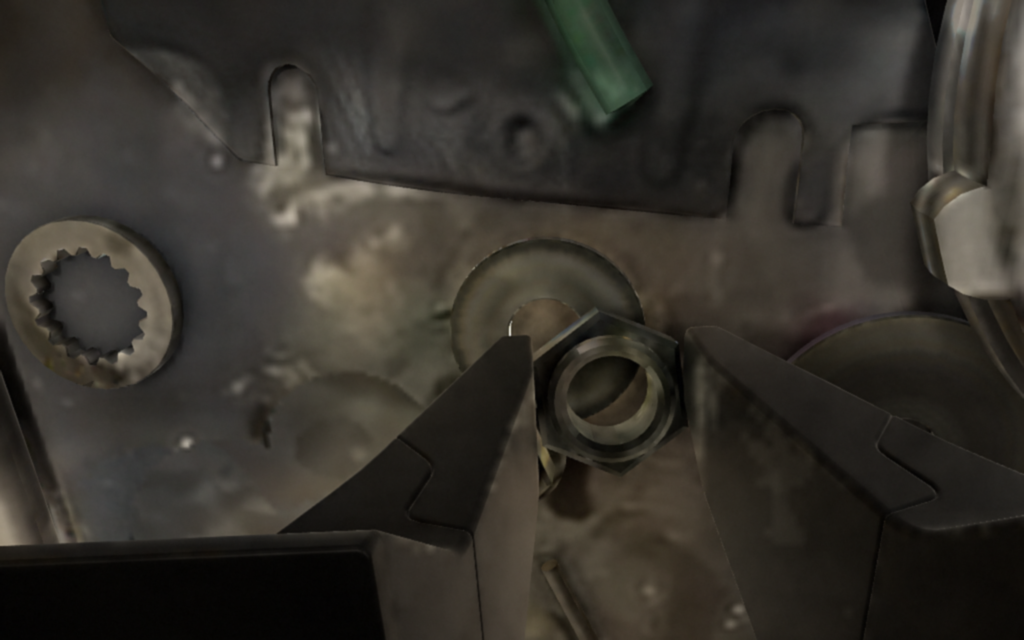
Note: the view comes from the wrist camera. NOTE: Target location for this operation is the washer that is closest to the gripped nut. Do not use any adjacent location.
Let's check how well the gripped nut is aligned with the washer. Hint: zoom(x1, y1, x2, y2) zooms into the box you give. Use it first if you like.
zoom(330, 20, 900, 590)
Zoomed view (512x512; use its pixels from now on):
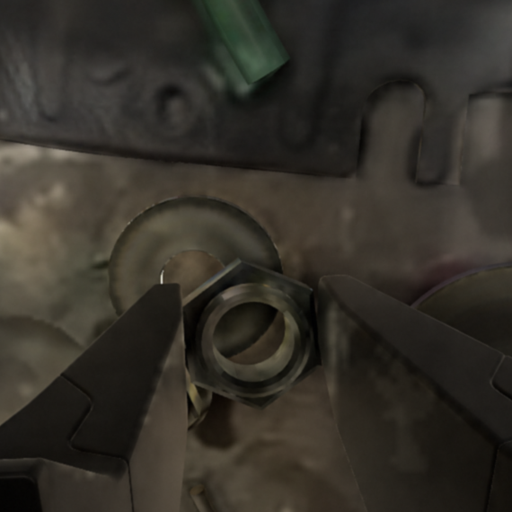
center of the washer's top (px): (194, 283)
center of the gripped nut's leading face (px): (247, 328)
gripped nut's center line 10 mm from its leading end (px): (253, 342)
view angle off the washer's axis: 20 degrees
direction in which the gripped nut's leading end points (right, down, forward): [0.03, -0.13, 0.99]
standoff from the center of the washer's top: 5.3 mm
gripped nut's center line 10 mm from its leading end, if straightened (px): (246, 355)
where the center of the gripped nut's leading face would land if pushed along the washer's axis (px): (248, 315)

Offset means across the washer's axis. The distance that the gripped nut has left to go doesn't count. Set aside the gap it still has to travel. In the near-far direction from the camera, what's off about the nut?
It's too far from the camera.

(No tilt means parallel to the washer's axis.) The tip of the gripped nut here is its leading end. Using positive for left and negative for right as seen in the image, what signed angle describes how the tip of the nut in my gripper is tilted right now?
4°

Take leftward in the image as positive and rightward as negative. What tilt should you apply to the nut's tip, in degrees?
-4°

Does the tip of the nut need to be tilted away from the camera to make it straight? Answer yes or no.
no

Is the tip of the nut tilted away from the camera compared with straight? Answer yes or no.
yes
